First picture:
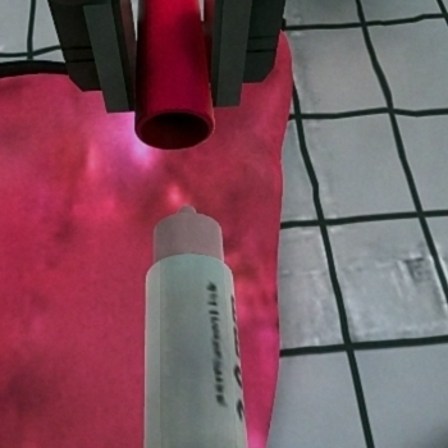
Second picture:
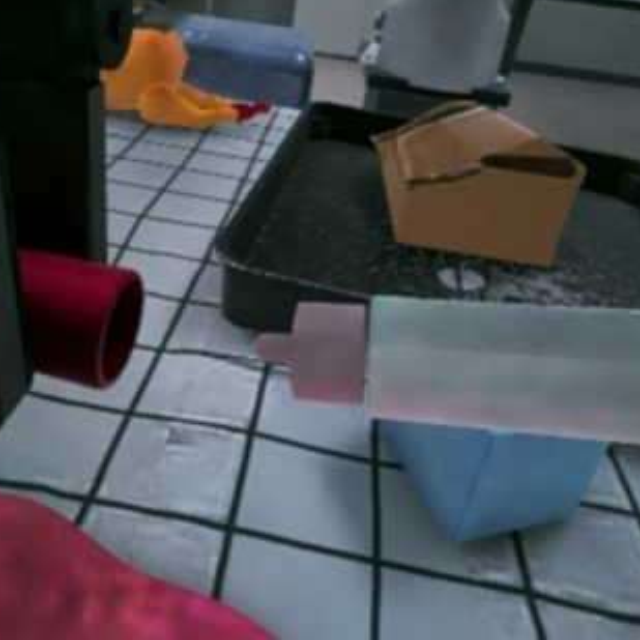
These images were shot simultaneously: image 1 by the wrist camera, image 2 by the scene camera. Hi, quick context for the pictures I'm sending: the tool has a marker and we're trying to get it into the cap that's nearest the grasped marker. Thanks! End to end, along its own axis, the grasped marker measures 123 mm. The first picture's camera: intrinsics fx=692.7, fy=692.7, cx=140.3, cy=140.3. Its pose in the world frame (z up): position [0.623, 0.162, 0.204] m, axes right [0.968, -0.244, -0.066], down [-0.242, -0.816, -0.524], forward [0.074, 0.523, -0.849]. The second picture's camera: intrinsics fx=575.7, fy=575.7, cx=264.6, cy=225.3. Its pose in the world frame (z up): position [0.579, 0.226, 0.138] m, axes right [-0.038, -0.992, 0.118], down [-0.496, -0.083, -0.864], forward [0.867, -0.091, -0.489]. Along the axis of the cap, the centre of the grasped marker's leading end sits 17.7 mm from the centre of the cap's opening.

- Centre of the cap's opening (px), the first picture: (174, 131)
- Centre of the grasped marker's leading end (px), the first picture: (186, 206)
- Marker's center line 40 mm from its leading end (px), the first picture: (194, 418)
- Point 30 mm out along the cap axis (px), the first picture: (181, 270)
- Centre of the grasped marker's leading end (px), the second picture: (253, 346)
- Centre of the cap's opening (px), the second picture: (123, 329)
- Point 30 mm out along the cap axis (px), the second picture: (342, 380)
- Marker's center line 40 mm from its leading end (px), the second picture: (582, 371)
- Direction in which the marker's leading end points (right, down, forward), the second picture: [-0.98, -0.03, 0.22]
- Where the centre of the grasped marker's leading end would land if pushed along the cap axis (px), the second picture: (127, 317)
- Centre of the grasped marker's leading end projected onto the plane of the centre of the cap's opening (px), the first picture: (181, 128)
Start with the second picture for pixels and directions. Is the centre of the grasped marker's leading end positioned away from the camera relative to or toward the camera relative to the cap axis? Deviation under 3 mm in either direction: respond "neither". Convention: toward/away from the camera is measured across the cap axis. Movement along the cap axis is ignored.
neither
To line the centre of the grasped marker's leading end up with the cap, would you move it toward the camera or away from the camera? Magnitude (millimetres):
Toward, 0.5 mm
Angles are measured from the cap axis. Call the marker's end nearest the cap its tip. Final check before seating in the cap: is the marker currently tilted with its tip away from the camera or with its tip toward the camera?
It is tilted with its tip 8° away from the camera.
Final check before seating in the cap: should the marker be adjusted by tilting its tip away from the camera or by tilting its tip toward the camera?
It should be adjusted by tilting its tip 8° toward the camera.
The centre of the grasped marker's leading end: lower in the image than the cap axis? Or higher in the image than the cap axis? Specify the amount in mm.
Higher, 1.7 mm
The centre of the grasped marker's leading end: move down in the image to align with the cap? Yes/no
Yes
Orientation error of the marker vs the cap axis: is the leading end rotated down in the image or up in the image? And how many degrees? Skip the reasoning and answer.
Down, 8°
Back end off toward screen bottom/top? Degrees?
Toward screen top, 8°
